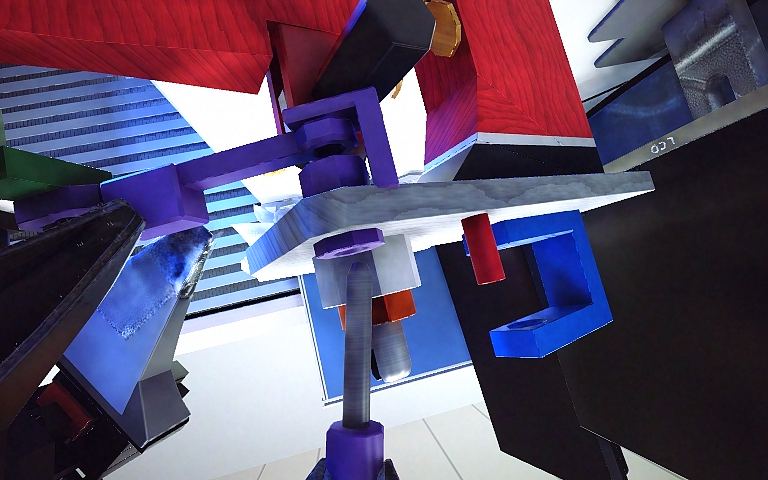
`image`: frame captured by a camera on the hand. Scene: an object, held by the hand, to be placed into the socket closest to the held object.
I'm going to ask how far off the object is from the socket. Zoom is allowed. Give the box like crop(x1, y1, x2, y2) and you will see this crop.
crop(250, 190, 440, 380)
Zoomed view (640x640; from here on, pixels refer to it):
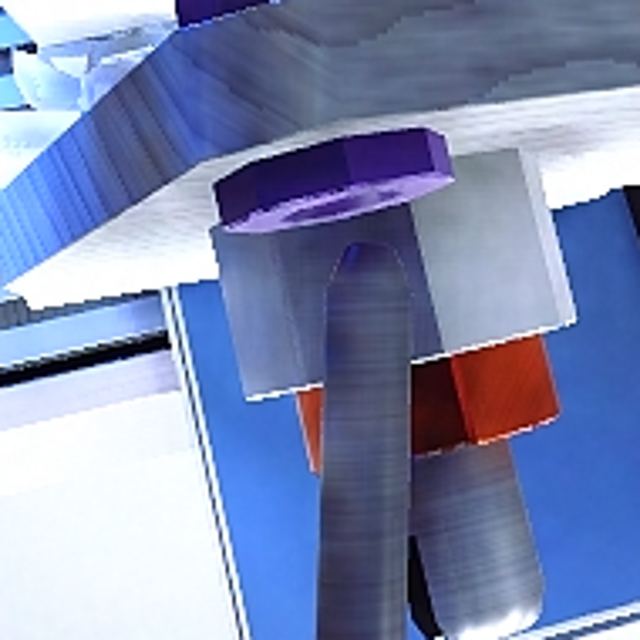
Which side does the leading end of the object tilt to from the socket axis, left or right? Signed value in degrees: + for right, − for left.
14
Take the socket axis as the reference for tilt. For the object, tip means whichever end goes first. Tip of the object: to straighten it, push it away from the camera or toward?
Toward
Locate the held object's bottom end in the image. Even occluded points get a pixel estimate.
(370, 245)
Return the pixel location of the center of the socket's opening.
(341, 206)
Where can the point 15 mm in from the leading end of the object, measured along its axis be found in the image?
(365, 433)
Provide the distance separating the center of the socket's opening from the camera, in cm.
10.4 cm
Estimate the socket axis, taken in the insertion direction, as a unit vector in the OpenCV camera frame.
[-0.23, -0.97, 0.12]
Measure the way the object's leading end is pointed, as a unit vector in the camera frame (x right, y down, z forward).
[0.01, -0.98, 0.20]
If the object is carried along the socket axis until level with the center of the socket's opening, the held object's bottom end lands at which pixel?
(360, 202)
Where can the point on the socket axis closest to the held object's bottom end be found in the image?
(351, 249)
